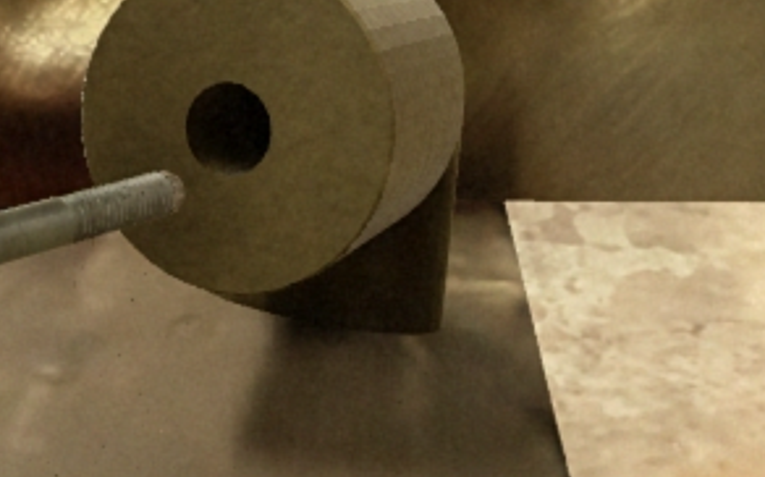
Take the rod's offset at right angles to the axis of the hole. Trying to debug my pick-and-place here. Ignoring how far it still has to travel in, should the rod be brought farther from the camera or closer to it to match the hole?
Closer
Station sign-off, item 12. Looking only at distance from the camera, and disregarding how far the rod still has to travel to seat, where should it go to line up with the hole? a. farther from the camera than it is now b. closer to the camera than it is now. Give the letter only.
b
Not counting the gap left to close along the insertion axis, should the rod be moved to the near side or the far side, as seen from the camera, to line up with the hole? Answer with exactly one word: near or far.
near
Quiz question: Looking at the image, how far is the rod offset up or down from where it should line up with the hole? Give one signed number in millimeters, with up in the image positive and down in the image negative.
-4.1 mm
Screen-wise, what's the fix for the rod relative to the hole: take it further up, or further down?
Take it further up on the screen.
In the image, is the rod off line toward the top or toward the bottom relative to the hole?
Toward the bottom
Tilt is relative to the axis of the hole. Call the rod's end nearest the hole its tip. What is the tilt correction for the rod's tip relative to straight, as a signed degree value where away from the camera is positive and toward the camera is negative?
+20.6°
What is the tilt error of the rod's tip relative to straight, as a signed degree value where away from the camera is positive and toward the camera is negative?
-20.6°
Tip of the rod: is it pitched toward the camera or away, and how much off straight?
Toward, 20.6°
